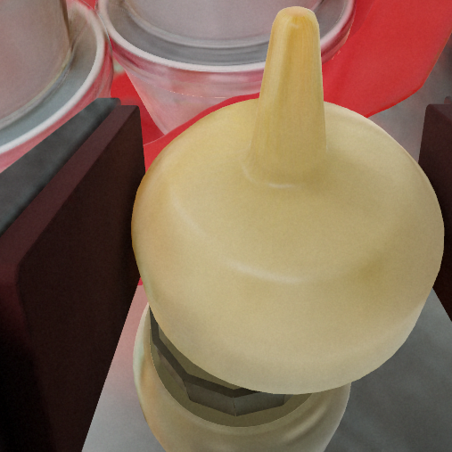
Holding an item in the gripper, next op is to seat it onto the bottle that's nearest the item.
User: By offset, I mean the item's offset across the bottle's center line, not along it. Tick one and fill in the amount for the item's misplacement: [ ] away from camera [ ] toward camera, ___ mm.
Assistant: Toward camera, 4.0 mm
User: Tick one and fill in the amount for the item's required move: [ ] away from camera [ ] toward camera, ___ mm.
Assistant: Away from camera, 4.0 mm
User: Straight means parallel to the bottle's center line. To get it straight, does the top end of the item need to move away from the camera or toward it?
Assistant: Toward
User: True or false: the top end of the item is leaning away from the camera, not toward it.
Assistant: True
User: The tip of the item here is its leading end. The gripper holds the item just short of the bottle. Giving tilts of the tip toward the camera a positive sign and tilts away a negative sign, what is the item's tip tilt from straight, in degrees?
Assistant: +5.0°
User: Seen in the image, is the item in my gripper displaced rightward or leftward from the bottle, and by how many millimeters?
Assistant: Rightward, 7.4 mm
